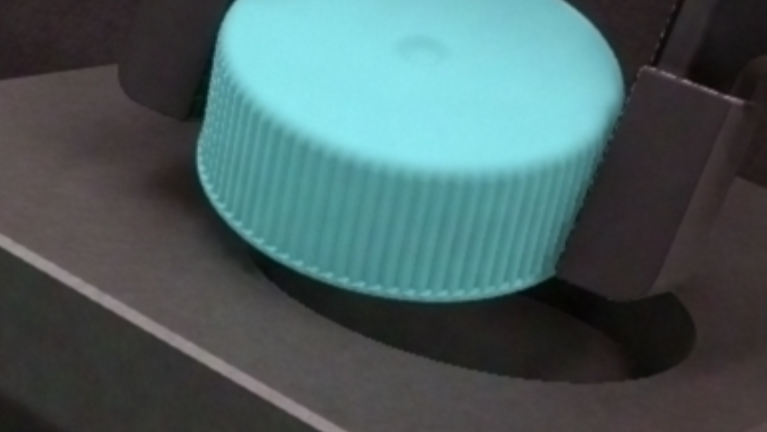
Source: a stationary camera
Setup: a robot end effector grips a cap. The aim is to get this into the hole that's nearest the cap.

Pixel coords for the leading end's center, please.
(397, 175)
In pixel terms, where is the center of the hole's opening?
(467, 276)
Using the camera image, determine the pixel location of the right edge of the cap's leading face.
(598, 218)
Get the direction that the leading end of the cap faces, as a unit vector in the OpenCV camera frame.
[-0.07, 0.74, 0.67]
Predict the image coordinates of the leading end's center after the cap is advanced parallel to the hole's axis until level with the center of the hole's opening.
(378, 248)
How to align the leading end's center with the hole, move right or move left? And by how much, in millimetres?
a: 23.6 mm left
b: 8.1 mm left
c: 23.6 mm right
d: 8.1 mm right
d
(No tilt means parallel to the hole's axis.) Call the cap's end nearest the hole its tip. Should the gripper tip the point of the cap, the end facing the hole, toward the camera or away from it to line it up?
Toward the camera
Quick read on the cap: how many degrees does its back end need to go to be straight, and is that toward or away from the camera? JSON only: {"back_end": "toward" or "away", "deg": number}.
{"back_end": "away", "deg": 16}
